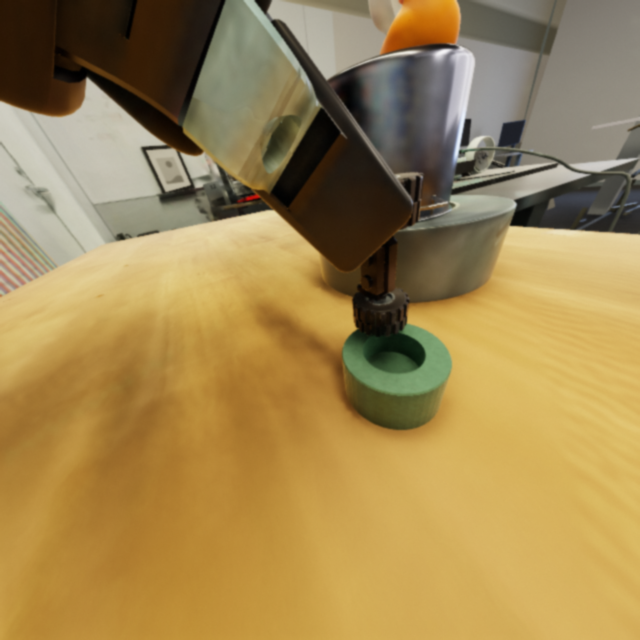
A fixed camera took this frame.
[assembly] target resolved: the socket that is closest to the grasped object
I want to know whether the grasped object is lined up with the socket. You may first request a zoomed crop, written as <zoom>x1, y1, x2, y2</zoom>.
<zoom>260, 220, 470, 430</zoom>
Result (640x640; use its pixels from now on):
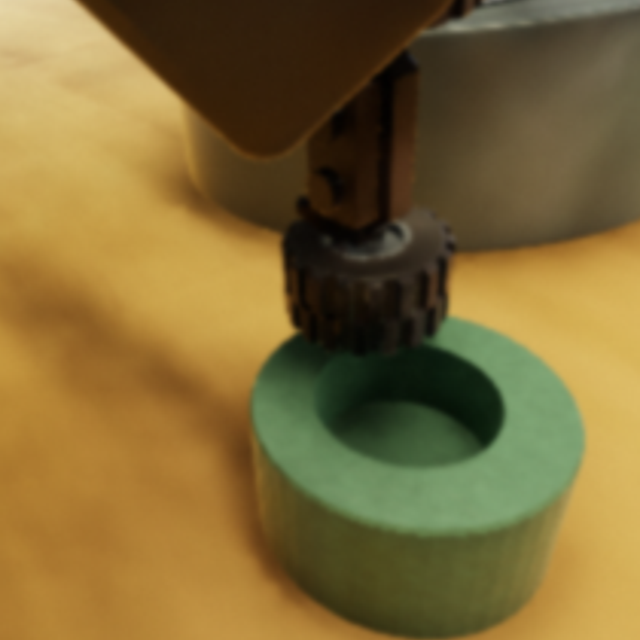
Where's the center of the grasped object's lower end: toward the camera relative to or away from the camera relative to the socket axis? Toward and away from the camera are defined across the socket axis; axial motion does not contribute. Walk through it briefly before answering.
Leading end at [363, 307], socket at [404, 397]
Gap along the axis ≈ 4.4 mm
Pushed straight in, it lands at [363, 333]
Its miss has a component of 59.9 px away from the camera
Scale that way ≈ 4.96 px/mm
Offset = 59.9 / 4.96 = 12.1 mm
Final answer: Away
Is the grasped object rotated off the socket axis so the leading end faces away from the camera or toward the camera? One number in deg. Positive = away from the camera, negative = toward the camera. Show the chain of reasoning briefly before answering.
If it were straight, the grasped object would be seen about 55° from end-on
It's seen about 52° from end-on
Its rear end leans 55 - 52 = 3° toward the camera, so its leading end points away from the camera
Final answer: 3
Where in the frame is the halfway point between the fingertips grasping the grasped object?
[326, 24]
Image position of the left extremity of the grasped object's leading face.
[286, 304]
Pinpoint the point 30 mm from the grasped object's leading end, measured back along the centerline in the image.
[367, 86]
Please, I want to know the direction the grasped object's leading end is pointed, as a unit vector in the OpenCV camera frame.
[0.16, 0.79, 0.60]
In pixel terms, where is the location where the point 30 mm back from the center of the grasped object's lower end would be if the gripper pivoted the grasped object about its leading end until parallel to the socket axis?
[370, 80]
